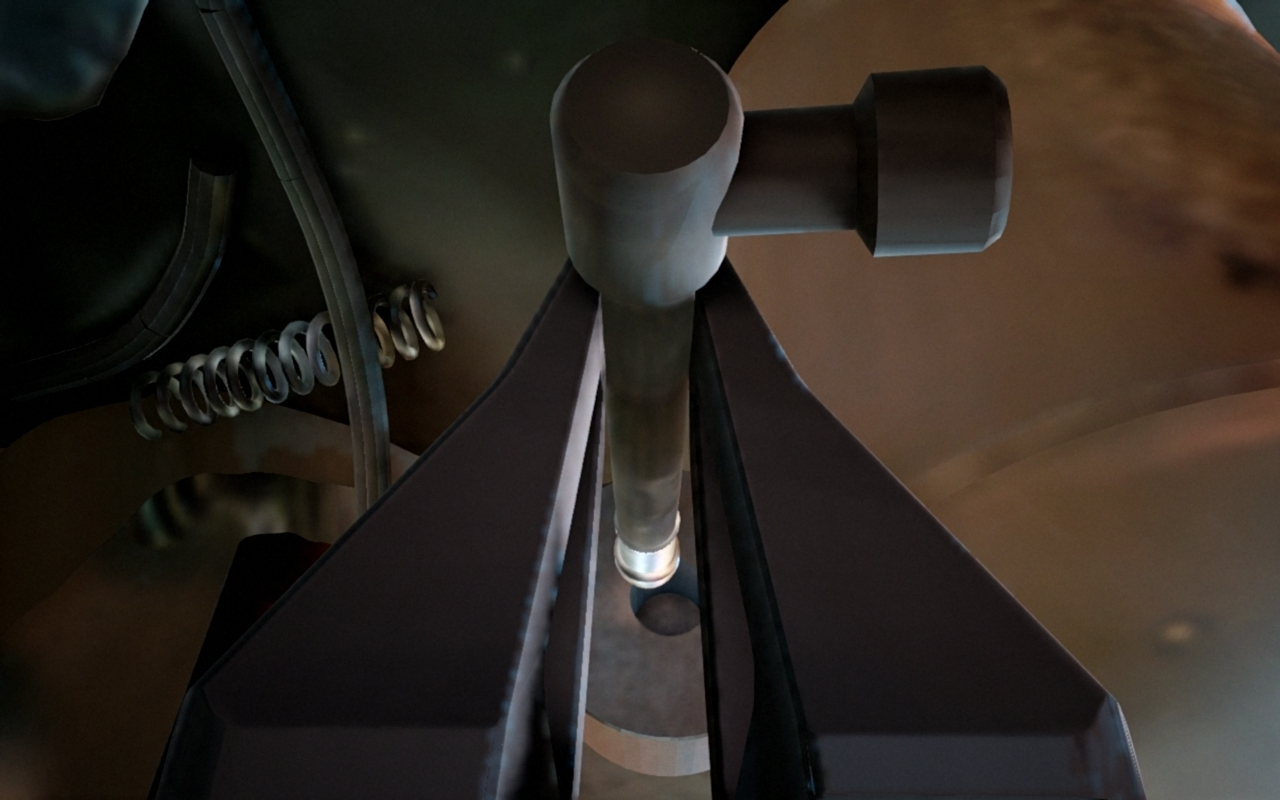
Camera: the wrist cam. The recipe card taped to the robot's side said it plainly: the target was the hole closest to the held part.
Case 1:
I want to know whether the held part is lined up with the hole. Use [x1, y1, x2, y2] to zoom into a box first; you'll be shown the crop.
[530, 450, 770, 690]
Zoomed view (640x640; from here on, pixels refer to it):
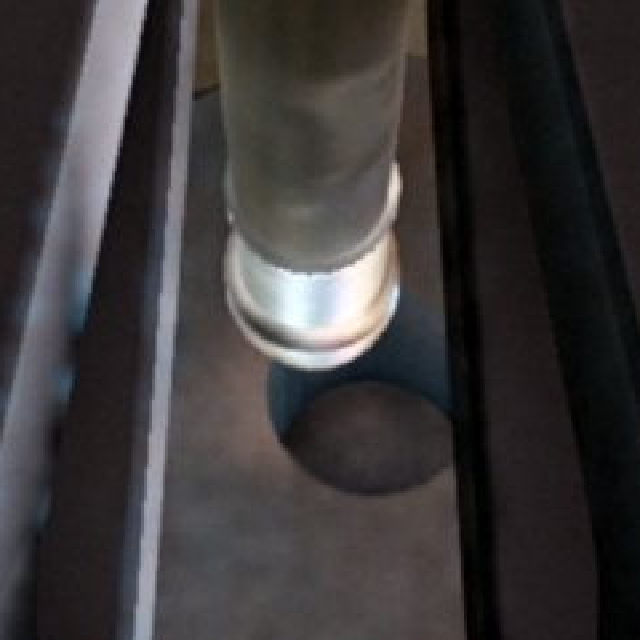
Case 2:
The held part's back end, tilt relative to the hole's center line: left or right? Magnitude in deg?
Right, 1 degree
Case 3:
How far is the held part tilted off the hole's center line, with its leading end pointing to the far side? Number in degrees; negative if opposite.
6
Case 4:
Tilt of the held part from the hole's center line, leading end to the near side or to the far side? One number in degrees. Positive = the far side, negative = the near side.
6
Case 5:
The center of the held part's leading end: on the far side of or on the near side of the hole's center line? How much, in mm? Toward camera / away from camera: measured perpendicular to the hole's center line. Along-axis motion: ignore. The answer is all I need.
Far side, 5.7 mm
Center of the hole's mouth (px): (373, 390)
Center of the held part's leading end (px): (311, 291)
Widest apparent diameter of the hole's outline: 216 px
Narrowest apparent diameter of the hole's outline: 208 px
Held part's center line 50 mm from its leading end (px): (311, 105)
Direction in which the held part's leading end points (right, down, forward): [0.01, 0.37, 0.93]
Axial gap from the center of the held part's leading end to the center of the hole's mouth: 7.7 mm
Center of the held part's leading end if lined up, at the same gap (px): (374, 360)
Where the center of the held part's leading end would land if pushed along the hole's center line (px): (312, 322)
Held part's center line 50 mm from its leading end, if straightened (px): (305, 30)
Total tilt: 6 degrees
